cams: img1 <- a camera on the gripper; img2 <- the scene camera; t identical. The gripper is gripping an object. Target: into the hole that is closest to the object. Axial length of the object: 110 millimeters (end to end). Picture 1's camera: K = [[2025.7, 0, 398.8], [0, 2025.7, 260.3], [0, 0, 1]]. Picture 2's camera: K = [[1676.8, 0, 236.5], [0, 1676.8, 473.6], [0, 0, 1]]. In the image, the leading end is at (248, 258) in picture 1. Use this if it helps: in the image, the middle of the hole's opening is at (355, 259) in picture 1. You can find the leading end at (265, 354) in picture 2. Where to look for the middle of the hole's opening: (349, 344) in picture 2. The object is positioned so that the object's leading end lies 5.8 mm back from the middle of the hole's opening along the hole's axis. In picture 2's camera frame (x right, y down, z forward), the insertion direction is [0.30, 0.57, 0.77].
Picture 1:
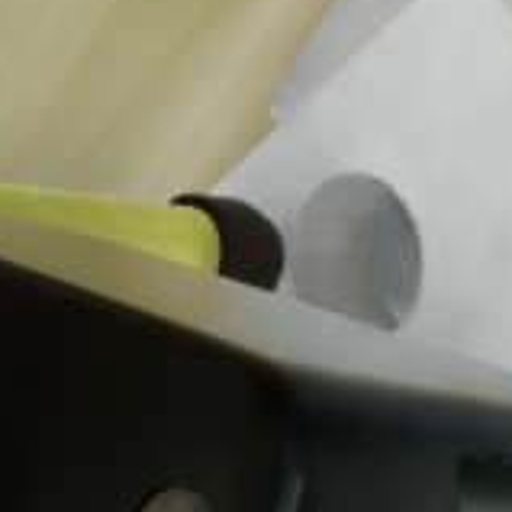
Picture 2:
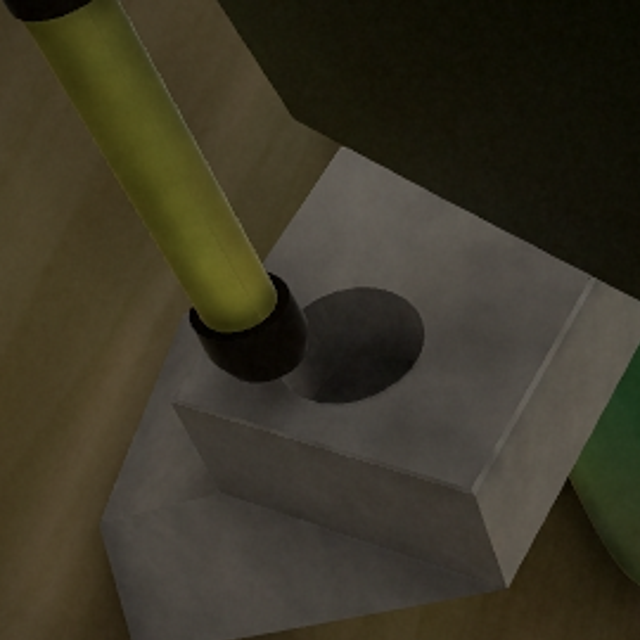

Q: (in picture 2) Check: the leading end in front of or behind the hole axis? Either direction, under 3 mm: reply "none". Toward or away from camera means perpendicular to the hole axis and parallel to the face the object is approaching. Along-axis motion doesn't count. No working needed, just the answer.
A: none
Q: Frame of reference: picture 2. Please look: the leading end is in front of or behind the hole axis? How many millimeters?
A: 1.5 mm in front
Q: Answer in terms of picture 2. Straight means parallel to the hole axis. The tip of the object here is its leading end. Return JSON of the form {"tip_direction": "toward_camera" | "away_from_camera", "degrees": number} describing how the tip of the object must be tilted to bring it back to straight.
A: {"tip_direction": "away_from_camera", "degrees": 6.8}
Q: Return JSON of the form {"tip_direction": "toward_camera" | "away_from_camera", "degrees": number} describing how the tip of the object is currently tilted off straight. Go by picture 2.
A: {"tip_direction": "toward_camera", "degrees": 6.8}
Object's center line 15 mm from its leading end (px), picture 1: (147, 242)
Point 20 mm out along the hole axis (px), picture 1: (218, 261)
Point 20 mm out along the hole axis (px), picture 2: (304, 231)
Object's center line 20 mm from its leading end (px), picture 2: (210, 225)
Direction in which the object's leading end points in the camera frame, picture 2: [0.32, 0.66, 0.69]
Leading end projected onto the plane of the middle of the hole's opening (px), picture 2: (279, 384)
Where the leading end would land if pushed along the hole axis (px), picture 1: (286, 258)
